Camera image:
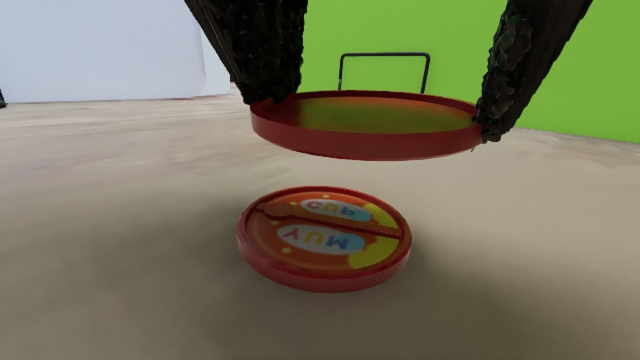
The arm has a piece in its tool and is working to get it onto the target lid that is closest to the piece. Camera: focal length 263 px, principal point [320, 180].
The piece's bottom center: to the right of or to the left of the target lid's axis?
right
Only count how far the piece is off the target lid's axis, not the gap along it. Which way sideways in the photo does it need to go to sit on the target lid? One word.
left
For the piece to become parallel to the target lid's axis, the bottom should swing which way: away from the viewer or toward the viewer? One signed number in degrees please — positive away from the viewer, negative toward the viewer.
-4
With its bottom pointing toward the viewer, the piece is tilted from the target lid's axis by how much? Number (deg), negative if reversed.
-4
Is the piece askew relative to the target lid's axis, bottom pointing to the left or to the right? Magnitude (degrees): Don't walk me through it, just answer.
right, 2°
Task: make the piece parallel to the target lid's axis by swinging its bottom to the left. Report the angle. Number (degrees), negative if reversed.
2
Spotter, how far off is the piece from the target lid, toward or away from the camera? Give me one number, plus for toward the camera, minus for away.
+6 mm
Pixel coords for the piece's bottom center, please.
[362, 122]
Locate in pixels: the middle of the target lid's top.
[324, 217]
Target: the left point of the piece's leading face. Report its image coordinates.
[257, 120]
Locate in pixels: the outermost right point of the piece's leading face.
[475, 125]
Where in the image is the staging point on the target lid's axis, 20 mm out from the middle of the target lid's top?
[329, 152]
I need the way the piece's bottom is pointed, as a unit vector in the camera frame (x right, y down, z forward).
[0.00, 0.90, 0.43]
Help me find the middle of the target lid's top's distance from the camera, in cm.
7.9 cm
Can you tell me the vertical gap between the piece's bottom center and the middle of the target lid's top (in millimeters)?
29 mm
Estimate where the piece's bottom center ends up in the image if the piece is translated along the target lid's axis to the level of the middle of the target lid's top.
[350, 230]
